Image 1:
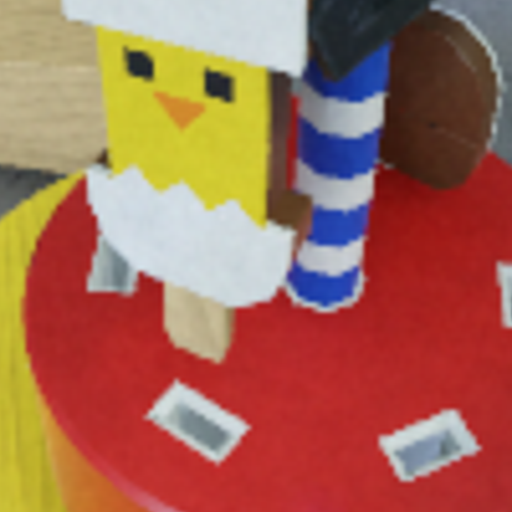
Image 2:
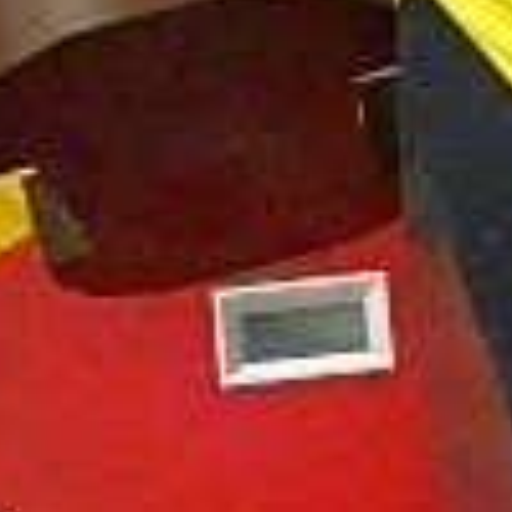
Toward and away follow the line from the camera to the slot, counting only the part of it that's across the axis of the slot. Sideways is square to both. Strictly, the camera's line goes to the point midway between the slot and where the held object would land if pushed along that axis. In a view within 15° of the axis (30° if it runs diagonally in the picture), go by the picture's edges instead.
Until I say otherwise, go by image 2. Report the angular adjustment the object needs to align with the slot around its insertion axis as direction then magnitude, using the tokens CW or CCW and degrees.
CW 9.2
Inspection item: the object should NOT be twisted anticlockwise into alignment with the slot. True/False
True
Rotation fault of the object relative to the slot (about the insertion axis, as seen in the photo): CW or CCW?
CCW
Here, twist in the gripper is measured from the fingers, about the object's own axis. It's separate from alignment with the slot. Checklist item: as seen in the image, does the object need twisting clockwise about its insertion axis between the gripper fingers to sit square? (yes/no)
Yes
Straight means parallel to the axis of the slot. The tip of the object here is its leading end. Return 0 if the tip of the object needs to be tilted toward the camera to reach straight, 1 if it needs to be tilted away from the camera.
0
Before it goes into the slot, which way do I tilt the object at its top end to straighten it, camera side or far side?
Far side
